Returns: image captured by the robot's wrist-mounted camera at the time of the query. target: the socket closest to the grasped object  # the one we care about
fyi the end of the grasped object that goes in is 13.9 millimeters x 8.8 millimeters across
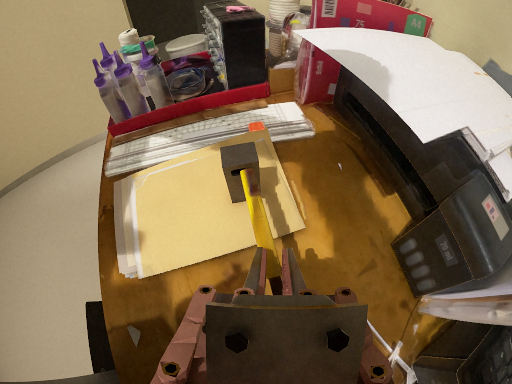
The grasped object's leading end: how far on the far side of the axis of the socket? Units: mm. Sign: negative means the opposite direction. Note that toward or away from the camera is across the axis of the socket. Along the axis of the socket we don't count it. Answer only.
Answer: -1.7
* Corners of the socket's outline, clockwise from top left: [230, 170], [245, 167], [246, 174], [231, 176]
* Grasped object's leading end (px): [246, 170]
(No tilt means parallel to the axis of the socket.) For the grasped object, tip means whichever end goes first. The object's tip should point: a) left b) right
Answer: b
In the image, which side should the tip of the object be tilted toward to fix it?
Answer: Right
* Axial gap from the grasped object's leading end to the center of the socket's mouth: 1.2 mm
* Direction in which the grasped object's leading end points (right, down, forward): [-0.21, -0.77, 0.61]
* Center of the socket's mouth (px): [238, 172]
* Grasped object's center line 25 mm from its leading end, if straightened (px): [250, 191]
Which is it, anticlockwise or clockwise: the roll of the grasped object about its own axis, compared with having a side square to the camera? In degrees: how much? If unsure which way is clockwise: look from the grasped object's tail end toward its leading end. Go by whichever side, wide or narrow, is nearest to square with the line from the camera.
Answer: Unclear from this view: probably between 19° clockwise and 11° anticlockwise. I'd look again from closer, or from another side.
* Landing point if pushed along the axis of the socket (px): [246, 169]
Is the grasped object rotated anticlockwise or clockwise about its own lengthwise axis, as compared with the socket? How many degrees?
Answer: Hard to tell from this view: probably between 25° clockwise and 4° anticlockwise. A closer look or another angle would help.
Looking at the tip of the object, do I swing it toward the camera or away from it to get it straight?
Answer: Toward
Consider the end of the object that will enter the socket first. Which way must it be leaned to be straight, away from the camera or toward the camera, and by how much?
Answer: Toward the camera, 6°
